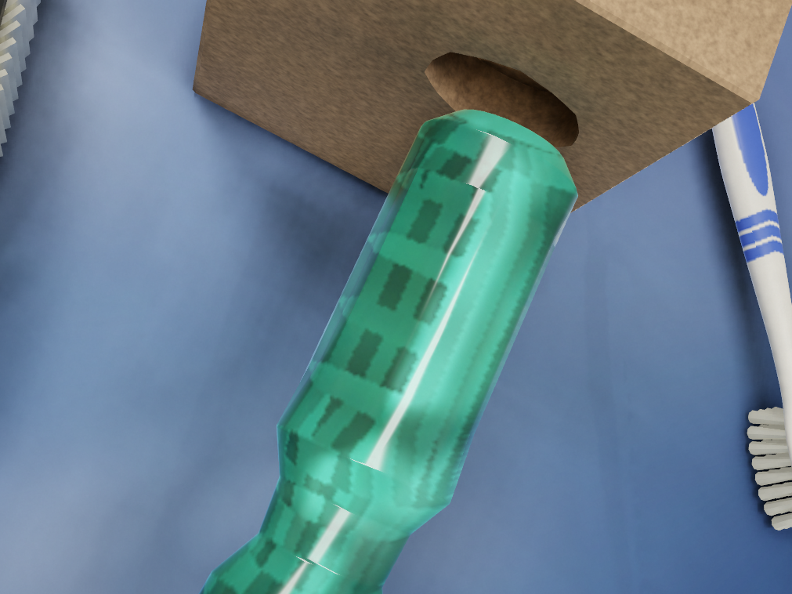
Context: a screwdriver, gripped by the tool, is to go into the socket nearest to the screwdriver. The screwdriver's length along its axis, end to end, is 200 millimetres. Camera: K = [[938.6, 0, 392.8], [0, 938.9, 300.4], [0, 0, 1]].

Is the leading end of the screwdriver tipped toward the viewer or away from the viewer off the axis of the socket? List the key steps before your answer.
If it were straight, the screwdriver would be seen about 62° from end-on
It's seen about 70° from end-on
Its tail end leans 70 - 62 = 8° away from the viewer, so its leading end points toward the viewer
Final answer: toward
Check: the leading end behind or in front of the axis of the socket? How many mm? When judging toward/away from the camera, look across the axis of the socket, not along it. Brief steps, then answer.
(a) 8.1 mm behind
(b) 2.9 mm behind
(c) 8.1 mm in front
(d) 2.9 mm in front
Leading end at [510, 138], socket at [504, 103]
Gap along the axis ≈ 9.4 mm
Pushed straight in, it lands at [532, 84]
Its miss has a component of 27.9 px toward the viewer
Scale that way ≈ 3.45 px/mm
Offset = 27.9 / 3.45 = 8.1 mm
Final answer: c
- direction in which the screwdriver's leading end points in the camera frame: [0.40, -0.90, 0.15]
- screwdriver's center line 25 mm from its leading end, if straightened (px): [445, 290]
